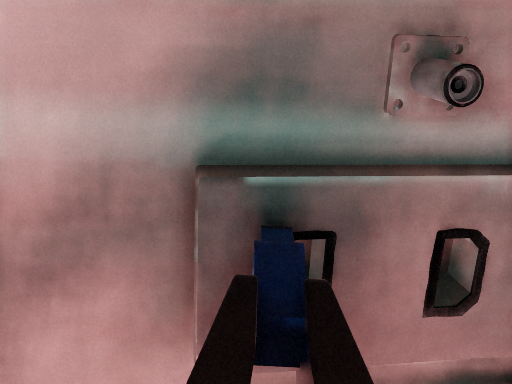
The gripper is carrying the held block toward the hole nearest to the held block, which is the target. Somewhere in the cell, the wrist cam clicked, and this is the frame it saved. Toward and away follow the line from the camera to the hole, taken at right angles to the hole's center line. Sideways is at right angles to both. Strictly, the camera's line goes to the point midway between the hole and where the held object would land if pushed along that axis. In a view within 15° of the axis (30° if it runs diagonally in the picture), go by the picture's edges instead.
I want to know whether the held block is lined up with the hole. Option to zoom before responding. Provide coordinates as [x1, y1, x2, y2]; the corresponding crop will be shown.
[160, 104, 440, 384]
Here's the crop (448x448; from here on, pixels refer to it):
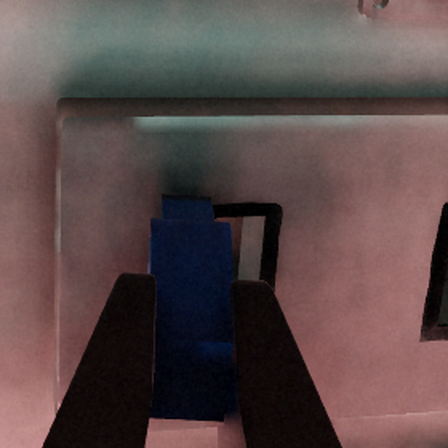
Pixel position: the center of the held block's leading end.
(181, 258)
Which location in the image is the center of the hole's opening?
(235, 279)
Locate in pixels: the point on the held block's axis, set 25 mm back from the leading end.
(188, 370)
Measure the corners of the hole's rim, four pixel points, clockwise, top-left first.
(214, 217), (267, 215), (255, 339), (204, 341)
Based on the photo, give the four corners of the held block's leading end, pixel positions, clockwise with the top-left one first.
(161, 194), (211, 196), (200, 320), (153, 317)
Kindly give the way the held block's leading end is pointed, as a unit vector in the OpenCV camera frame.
[0.00, -0.34, 0.94]
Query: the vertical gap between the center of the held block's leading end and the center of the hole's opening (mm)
4.7 mm
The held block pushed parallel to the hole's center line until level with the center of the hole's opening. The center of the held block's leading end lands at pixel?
(174, 243)
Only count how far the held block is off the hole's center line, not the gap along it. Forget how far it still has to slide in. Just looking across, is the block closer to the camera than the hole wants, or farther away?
closer
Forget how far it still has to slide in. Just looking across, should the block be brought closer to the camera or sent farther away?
farther away
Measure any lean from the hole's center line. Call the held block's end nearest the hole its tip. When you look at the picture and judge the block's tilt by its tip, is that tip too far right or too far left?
The tip is too far right.
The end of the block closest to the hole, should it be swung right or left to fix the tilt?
It should be swung left.
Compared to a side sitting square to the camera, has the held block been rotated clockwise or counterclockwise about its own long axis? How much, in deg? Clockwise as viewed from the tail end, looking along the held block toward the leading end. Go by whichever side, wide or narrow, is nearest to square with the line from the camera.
Clockwise, 7°
